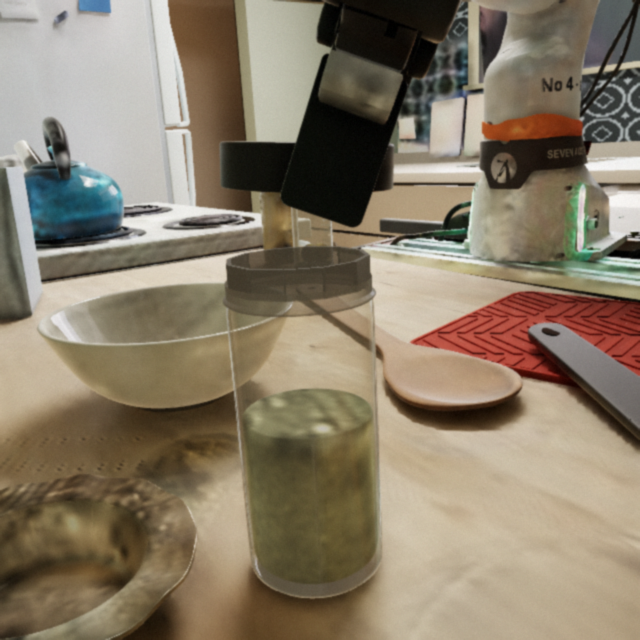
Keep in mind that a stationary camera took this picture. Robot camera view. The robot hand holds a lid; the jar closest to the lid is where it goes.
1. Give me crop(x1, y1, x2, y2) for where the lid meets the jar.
crop(130, 0, 490, 360)
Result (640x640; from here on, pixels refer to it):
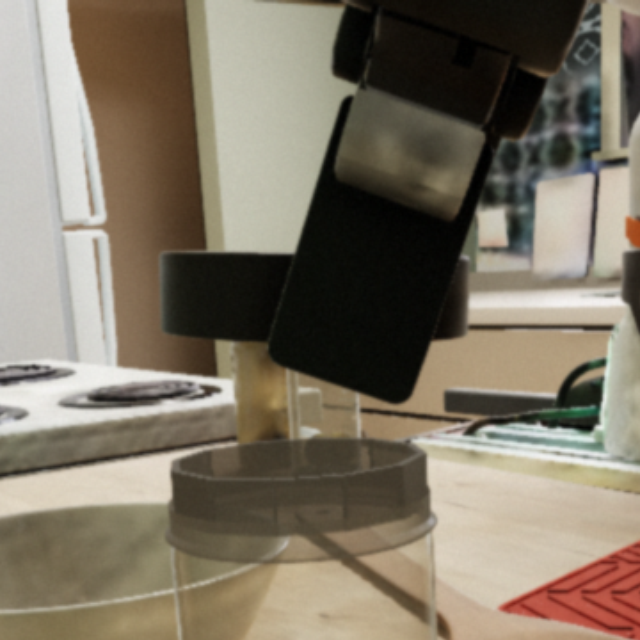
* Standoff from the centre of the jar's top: 21 mm
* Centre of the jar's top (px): (297, 455)
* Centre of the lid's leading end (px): (315, 331)
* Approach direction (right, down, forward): [0.06, 0.96, 0.27]
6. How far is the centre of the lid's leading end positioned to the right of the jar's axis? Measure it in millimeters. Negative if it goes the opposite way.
4
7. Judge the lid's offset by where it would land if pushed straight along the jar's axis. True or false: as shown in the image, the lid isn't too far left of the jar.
True
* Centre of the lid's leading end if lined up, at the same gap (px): (288, 333)
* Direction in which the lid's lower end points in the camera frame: [-0.01, 0.96, 0.27]
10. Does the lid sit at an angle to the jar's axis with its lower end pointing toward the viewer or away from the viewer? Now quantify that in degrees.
0°
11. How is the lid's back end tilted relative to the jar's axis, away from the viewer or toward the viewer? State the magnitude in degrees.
0°
